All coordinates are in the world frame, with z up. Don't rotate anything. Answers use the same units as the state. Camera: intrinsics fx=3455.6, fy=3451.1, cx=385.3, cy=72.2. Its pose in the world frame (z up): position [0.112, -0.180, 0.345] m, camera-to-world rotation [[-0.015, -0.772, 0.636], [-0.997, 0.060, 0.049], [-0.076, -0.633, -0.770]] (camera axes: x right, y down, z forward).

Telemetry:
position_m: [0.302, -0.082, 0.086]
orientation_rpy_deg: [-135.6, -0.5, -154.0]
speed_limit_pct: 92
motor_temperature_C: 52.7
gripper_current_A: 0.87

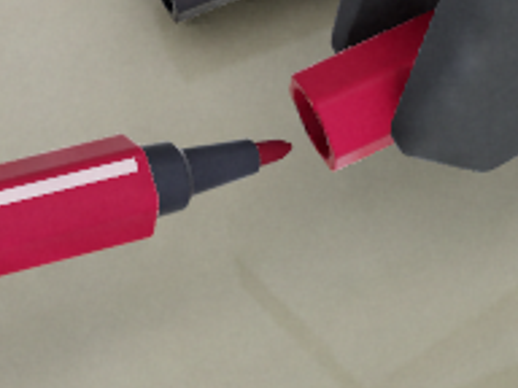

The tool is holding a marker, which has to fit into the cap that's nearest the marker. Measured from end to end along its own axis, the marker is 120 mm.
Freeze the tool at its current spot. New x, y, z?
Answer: [0.302, -0.082, 0.086]
